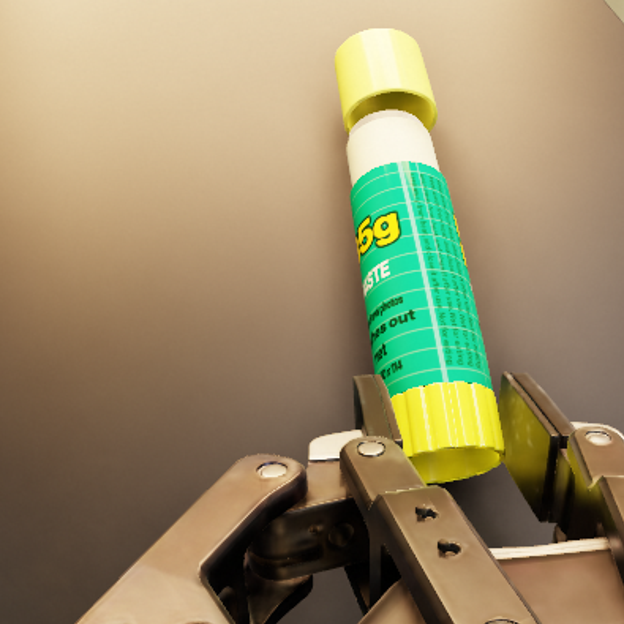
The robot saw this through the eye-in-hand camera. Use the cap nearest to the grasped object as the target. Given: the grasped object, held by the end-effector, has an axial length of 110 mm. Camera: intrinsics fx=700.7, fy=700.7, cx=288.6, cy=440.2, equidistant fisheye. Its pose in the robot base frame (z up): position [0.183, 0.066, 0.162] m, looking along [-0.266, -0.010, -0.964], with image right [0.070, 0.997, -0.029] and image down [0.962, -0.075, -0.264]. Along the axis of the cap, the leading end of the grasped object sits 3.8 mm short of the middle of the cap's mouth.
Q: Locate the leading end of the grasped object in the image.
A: [386, 136]
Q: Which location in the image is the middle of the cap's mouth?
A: [391, 120]
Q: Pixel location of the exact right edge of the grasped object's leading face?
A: [424, 129]
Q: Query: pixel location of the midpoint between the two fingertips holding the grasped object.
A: [439, 410]
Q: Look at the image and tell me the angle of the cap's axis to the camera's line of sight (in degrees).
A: 50
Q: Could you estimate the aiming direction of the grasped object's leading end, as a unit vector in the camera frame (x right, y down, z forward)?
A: [-0.07, -0.94, 0.34]
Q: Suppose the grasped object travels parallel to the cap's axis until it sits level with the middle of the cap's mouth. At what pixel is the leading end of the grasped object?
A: [384, 127]
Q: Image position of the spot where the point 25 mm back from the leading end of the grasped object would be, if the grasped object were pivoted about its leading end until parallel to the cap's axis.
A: [399, 198]
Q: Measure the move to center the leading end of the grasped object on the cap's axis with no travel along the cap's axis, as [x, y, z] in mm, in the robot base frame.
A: [0.0, 1.7, 3.3]
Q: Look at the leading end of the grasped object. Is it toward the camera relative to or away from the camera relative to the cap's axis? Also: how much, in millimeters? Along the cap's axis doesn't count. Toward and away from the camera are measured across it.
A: 2.9 mm away
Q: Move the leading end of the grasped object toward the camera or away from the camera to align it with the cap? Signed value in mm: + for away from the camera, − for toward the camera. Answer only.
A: -2.9
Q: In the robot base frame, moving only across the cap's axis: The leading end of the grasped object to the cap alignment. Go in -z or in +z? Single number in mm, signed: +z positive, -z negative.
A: 3.3
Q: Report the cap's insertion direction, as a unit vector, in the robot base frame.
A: [-1.00, -0.01, 0.00]
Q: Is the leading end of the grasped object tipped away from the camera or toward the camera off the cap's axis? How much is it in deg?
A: 4° away
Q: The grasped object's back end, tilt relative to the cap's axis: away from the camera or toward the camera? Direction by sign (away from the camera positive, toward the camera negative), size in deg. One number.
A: -4
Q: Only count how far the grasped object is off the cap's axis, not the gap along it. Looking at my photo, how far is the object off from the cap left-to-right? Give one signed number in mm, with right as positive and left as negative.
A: -2.4 mm
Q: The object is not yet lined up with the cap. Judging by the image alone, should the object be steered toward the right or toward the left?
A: Toward the right
